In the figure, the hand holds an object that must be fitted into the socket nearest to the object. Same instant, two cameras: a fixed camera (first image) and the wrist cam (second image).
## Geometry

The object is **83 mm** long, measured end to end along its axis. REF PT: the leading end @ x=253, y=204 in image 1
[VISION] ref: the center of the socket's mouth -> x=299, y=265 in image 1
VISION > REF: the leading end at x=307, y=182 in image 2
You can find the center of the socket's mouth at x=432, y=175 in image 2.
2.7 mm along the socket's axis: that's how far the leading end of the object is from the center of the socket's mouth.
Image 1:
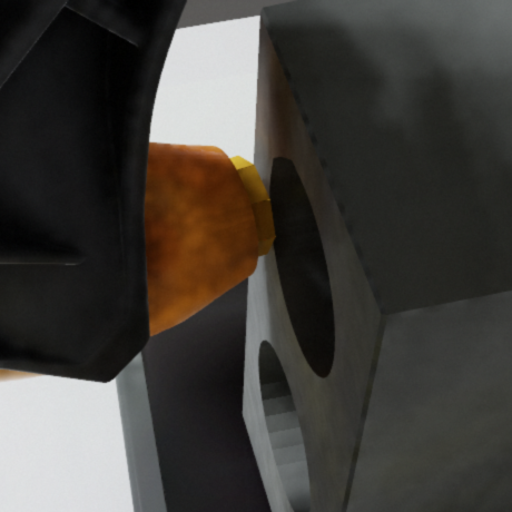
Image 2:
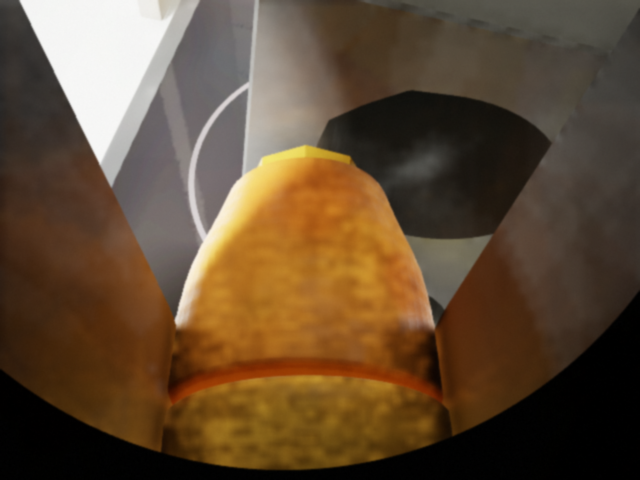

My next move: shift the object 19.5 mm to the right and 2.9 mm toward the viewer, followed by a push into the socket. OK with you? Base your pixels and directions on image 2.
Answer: No. Tilt the object's rear end 9 degrees to the left and 3 degrees away from the viewer, pivoting on its leading end. Then make that move, and slide it straight in.
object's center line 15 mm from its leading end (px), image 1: x=176, y=226
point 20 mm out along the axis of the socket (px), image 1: x=183, y=288
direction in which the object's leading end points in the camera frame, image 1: [0.96, -0.27, 0.09]
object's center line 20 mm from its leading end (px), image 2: x=305, y=292
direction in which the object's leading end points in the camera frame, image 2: [0.01, -0.85, 0.53]
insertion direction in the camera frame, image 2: [0.16, -0.86, 0.49]
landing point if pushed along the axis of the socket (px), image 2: x=310, y=168
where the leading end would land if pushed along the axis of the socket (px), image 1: x=268, y=201

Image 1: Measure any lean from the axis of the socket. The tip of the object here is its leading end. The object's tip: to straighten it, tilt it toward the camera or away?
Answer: Toward, by 8°.

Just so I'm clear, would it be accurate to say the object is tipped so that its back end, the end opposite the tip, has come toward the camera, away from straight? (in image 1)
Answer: Yes
